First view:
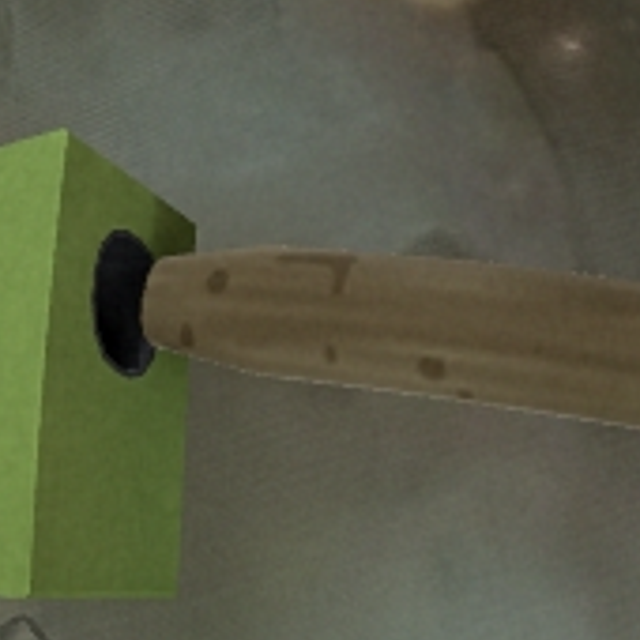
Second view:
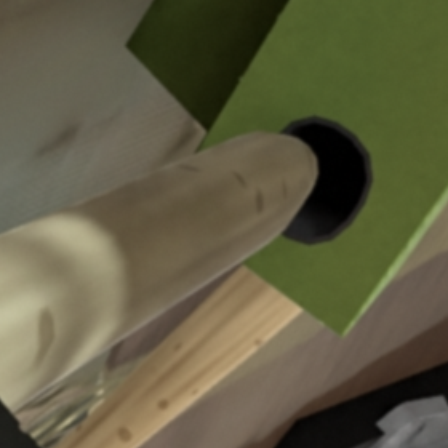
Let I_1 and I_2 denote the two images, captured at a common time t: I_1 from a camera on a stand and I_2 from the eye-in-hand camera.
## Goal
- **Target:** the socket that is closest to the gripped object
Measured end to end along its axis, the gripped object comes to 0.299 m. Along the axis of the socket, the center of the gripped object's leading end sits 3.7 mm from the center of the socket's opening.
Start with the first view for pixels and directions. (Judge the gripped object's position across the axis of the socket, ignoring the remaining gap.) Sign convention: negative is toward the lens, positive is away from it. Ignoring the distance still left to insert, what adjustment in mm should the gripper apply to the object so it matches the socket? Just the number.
-5.2
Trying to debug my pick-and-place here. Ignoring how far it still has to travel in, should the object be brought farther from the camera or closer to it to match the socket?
Closer
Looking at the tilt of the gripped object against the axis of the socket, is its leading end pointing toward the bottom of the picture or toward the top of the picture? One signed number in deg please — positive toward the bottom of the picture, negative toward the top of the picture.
-9
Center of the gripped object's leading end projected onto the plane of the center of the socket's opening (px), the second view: (286,170)
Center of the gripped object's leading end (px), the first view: (163,302)
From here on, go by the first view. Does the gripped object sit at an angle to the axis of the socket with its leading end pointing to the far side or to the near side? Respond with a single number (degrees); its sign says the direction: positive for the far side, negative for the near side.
3
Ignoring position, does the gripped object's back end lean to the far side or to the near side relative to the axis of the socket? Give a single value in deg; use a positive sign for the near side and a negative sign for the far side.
3
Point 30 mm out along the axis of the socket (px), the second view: (256,228)
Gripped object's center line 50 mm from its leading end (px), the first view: (452,326)
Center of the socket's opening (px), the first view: (128,303)
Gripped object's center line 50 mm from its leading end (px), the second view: (199,220)
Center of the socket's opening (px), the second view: (311,181)
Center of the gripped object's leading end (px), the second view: (279,175)
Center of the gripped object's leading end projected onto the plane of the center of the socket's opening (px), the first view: (144,305)
